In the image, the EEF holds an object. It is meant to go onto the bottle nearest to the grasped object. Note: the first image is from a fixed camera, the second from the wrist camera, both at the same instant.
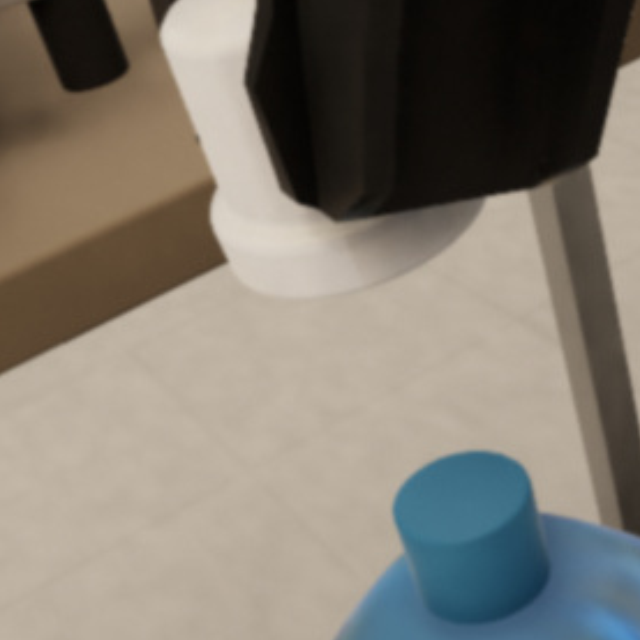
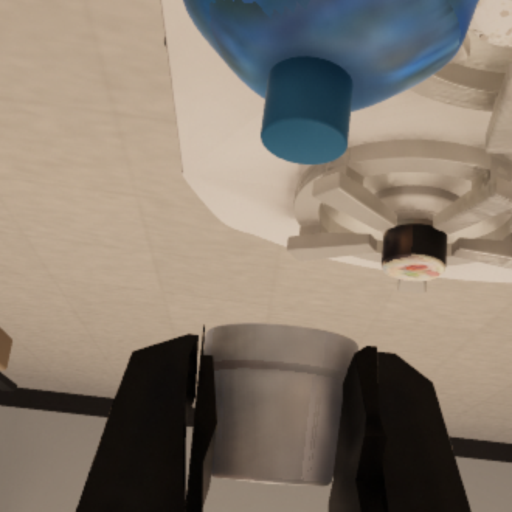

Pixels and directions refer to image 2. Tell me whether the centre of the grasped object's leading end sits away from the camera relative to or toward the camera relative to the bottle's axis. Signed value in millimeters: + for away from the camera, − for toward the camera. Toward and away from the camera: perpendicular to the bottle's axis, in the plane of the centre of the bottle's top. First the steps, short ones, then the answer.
Image 2: leading end at (282,338), bottle at (303,144)
Image 1: leading end at (360,218), bottle at (460,493)
Let g be the gap along the axis, d the offset away from image 2's camera, and s the offset to the right in image 2
s ≈ 0.1 mm
In image 2 it looks 31.6 mm out along the axis: 0.87 g + 0.5 d = 31.6
In image 1 it looks -1.7 mm across the axis (right is positive): -0.91 d + 0.42 s = -1.7
Solving: g = 35.2 mm, d = 1.9 mm
Final answer: 1.9

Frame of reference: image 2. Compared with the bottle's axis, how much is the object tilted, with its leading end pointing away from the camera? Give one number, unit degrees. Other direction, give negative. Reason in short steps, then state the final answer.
Leading end at (282,338)
20 mm back along its center line: (272,459)
If it were straight, that would be at (269,458)
The difference has a component of 1.3 px away from the camera
At about 0.73 px/mm, that's 1.3 / 0.73 = 1.8 mm
Its back end leans asin(1.8 / 20) = 5° that way, so its leading end points toward the camera
Final answer: -5
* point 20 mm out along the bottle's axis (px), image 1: (415,343)
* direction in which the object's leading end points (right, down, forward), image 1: [0.28, 0.75, 0.60]
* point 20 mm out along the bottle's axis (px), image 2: (292,248)
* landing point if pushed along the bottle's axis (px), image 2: (303,149)
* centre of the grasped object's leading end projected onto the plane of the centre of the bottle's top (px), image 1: (446,503)

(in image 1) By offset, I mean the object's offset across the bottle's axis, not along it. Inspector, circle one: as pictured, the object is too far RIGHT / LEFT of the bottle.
Left

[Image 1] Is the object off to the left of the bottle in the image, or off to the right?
It's off to the left.

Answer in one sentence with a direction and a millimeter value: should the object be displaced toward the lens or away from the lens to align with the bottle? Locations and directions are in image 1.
It should be displaced 0.9 mm away from the lens.

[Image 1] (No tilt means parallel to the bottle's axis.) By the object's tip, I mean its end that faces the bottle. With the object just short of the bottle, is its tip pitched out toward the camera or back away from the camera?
Back away from the camera

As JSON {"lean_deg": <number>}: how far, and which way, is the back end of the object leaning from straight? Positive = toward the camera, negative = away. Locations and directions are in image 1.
{"lean_deg": 3}
